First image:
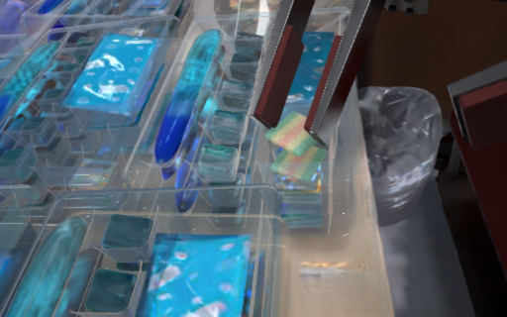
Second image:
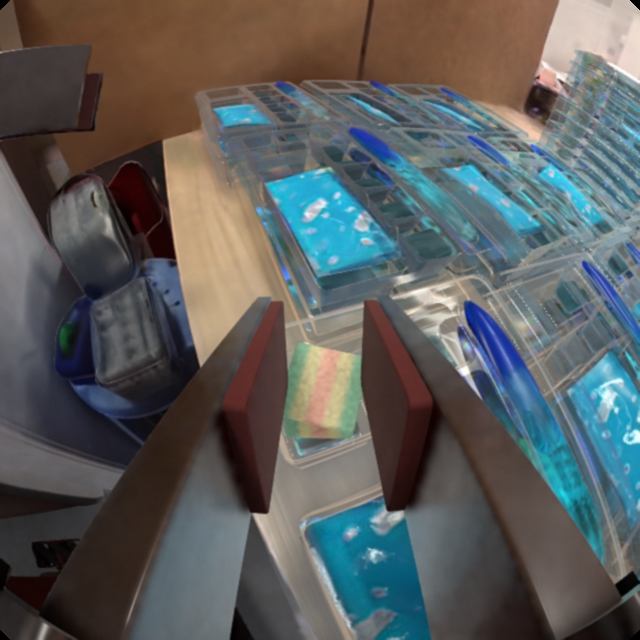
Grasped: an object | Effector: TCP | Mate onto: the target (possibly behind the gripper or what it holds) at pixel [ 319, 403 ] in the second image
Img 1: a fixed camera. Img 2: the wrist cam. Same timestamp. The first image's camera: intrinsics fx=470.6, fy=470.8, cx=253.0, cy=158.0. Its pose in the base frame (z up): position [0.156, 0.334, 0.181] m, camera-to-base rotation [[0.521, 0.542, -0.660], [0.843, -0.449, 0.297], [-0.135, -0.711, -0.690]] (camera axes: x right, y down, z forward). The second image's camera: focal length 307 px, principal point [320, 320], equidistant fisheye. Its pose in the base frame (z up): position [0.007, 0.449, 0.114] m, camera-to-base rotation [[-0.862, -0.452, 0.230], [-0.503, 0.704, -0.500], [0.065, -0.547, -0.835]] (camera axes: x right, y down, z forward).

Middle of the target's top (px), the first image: [298, 158]
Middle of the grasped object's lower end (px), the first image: [296, 135]
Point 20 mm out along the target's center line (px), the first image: [295, 126]
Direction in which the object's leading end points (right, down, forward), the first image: [0.08, 0.69, 0.72]
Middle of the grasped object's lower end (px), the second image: [323, 387]
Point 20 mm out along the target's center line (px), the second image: [324, 379]
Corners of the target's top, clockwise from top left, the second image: [288, 370], [351, 372], [353, 437], [284, 435]
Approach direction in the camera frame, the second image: [-0.06, 0.55, 0.83]
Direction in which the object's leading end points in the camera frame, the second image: [0.00, 0.55, 0.83]
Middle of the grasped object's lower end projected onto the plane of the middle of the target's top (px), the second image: [320, 404]
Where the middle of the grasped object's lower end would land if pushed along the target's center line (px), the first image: [298, 157]
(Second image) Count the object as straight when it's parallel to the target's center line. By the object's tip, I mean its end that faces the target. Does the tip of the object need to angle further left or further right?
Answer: Further left
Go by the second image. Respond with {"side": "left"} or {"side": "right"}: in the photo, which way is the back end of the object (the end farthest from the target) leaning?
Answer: {"side": "left"}
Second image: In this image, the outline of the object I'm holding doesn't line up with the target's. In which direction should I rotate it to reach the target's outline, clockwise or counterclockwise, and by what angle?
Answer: Counterclockwise, 13°.
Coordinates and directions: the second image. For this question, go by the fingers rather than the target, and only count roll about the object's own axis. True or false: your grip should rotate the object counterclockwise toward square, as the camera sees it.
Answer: True
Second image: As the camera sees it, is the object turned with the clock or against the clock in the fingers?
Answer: with
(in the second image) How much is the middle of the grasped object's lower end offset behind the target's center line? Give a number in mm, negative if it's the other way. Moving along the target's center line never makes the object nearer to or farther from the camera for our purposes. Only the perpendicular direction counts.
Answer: -0.2
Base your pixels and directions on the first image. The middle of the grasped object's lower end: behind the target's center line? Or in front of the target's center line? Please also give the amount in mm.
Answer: 0.2 mm behind
